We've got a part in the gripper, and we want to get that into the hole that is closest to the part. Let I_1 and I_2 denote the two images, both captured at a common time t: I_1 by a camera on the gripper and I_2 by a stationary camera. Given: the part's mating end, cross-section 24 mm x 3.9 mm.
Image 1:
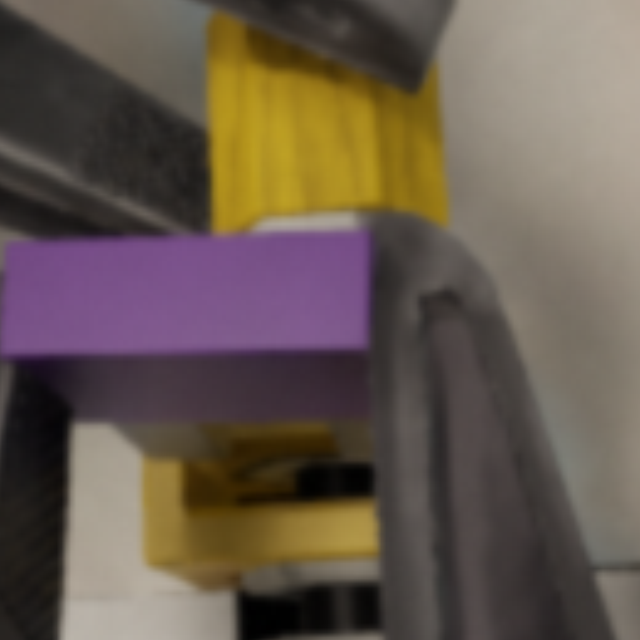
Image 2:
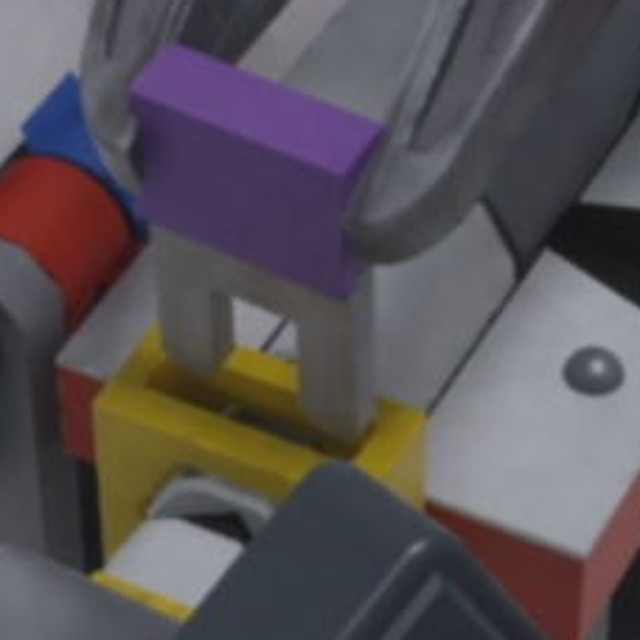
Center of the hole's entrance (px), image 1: [323, 471]
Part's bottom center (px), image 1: [294, 445]
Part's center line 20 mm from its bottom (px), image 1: [249, 384]
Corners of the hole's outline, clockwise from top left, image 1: [182, 443], [467, 424], [472, 499], [184, 516]
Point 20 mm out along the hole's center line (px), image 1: [288, 430]
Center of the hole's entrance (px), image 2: [259, 404]
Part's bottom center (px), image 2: [267, 399]
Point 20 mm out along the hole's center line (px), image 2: [256, 266]
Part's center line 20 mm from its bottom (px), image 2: [261, 267]
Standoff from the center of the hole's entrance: 3.4 mm
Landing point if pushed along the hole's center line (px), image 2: [268, 421]
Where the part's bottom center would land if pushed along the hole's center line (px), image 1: [300, 452]
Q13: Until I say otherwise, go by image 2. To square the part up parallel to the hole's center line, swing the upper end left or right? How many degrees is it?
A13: 1° right
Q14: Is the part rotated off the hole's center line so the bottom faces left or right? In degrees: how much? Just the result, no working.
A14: 1° right
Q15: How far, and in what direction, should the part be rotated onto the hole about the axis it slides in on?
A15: 3 degrees counterclockwise
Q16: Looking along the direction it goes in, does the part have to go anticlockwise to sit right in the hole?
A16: Yes
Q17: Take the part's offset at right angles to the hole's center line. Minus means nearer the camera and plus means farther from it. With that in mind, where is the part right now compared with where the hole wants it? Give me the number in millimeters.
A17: -2.5 mm
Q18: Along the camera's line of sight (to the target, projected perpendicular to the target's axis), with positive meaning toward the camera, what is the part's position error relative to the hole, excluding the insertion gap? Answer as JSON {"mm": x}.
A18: {"mm": 2.5}
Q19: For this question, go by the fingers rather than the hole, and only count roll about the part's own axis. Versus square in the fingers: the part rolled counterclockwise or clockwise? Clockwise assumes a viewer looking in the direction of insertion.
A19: Clockwise
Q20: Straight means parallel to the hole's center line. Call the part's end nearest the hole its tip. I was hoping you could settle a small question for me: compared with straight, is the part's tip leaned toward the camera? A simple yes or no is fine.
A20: No
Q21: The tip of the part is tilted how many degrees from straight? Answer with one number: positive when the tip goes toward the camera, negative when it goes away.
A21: -4°
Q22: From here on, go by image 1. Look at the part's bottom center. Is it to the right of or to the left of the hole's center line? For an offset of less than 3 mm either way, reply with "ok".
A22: ok
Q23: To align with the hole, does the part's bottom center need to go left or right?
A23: Right
